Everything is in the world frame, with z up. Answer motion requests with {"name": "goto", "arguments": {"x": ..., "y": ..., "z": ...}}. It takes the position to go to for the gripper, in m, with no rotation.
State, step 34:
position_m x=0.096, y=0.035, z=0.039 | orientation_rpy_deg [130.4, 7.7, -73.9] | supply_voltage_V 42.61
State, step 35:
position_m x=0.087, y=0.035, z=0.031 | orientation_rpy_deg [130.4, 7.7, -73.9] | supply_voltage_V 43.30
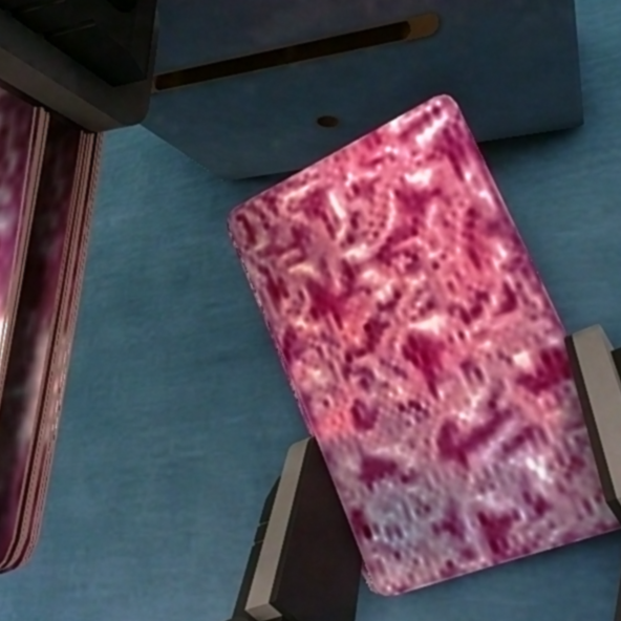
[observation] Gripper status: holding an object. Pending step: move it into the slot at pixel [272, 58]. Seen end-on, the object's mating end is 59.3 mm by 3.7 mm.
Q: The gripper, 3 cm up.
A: {"name": "goto", "arguments": {"x": 0.087, "y": 0.035, "z": 0.061}}
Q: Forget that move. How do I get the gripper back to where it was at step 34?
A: {"name": "goto", "arguments": {"x": 0.096, "y": 0.035, "z": 0.039}}
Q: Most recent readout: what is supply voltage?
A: 43.30 V
